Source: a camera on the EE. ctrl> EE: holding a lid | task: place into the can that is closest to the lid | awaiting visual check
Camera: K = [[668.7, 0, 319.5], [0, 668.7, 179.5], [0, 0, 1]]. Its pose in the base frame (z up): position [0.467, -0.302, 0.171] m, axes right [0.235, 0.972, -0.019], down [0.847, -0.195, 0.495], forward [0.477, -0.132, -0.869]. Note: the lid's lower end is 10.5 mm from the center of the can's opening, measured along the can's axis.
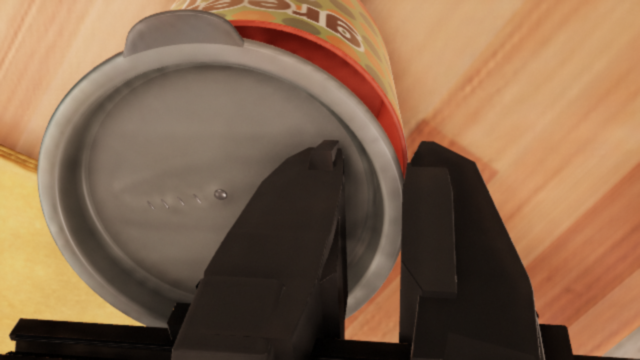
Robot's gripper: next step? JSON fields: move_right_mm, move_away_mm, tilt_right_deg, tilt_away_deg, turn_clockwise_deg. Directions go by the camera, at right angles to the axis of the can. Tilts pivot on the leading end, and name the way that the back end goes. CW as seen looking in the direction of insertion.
{"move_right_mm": 3.3, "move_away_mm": 0.5, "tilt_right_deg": 2, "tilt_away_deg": -2, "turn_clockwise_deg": 0}

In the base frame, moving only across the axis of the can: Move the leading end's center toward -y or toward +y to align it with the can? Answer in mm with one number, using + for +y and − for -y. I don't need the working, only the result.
3

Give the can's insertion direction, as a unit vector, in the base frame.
[0.00, 0.00, -1.00]

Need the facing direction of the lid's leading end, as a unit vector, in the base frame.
[-0.02, 0.05, -1.00]

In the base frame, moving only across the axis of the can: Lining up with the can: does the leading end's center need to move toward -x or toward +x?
+x

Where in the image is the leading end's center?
(227, 195)

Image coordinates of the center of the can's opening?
(250, 174)

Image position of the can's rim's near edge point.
(287, 30)

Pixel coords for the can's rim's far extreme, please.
(221, 290)

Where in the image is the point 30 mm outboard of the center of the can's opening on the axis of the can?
(230, 264)

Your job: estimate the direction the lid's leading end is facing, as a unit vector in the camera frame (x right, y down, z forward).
[0.06, -0.52, 0.85]

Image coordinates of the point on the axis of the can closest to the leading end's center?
(244, 202)

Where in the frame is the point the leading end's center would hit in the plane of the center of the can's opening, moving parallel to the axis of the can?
(235, 168)
